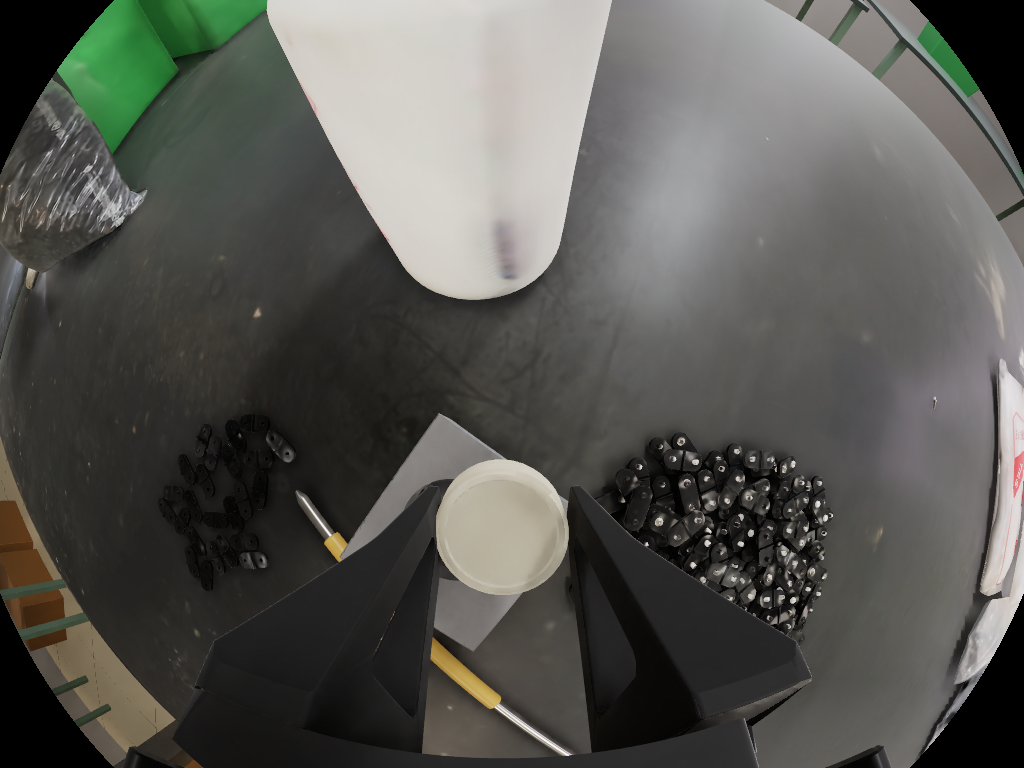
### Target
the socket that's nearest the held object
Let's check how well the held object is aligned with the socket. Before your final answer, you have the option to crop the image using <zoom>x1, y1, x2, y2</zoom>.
<zoom>310, 280, 670, 640</zoom>
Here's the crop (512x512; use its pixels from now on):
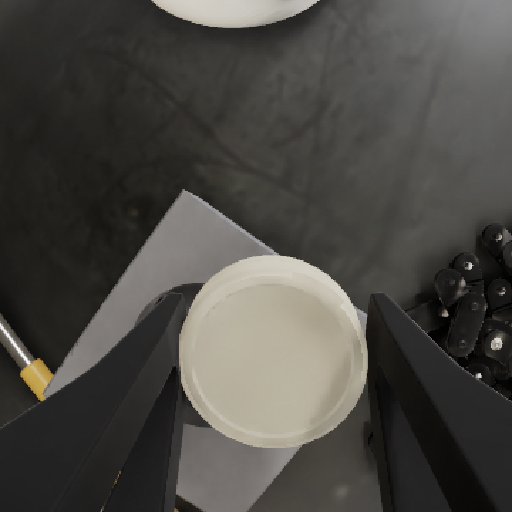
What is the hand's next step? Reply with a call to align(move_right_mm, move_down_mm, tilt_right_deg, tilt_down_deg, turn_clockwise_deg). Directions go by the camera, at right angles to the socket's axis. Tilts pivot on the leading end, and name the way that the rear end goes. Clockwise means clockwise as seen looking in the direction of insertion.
align(-20.2, 11.1, 0, -1, 0)
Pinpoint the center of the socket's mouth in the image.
(203, 357)
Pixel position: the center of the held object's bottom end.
(273, 338)
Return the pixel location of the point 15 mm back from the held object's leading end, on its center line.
(272, 352)
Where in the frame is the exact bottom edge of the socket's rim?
(205, 428)
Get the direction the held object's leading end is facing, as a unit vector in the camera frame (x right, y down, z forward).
[-0.01, 0.15, 0.99]
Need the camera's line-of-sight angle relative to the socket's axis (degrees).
15
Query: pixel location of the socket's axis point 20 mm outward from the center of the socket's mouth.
(192, 374)
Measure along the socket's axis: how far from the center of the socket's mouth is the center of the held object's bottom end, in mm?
Can't tell exactly when looking along the axis: about 13 to 30 mm. A side view would settle it.
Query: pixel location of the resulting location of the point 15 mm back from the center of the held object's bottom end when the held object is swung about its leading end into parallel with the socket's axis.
(272, 351)
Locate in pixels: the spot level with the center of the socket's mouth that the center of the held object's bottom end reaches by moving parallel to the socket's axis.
(274, 321)
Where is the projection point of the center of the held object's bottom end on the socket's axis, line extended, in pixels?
(188, 380)
